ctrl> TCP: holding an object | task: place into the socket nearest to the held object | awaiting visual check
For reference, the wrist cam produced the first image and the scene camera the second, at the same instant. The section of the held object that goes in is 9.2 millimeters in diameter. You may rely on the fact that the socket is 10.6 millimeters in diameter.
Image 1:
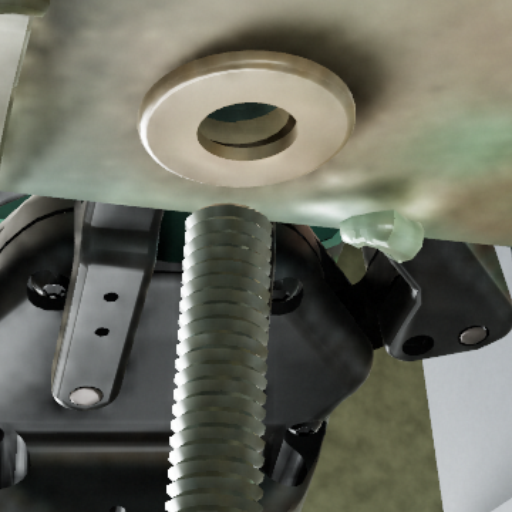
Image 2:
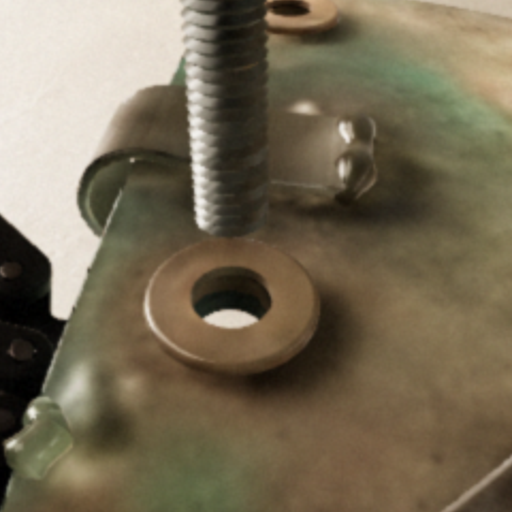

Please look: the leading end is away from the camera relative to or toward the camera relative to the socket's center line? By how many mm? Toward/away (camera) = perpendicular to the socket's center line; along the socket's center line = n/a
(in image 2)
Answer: Away, 2.6 mm

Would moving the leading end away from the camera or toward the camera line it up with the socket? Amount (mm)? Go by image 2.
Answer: Toward, 2.6 mm

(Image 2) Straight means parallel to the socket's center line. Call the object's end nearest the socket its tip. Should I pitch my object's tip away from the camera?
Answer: Yes.

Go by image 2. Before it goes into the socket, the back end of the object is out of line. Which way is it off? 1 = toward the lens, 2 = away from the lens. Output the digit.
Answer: 2
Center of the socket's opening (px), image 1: (247, 132)
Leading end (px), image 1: (229, 220)
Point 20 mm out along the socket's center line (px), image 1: (259, 294)
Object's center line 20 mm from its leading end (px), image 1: (219, 399)
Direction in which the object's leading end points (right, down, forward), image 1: [0.02, -0.89, 0.46]
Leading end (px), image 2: (232, 220)
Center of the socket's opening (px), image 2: (231, 296)
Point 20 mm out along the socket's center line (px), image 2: (231, 180)
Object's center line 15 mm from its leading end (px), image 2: (228, 114)
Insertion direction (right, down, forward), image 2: [0.00, 0.57, 0.82]
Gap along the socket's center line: 11.4 mm
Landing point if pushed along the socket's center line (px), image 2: (232, 281)
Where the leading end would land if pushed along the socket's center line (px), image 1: (224, 130)
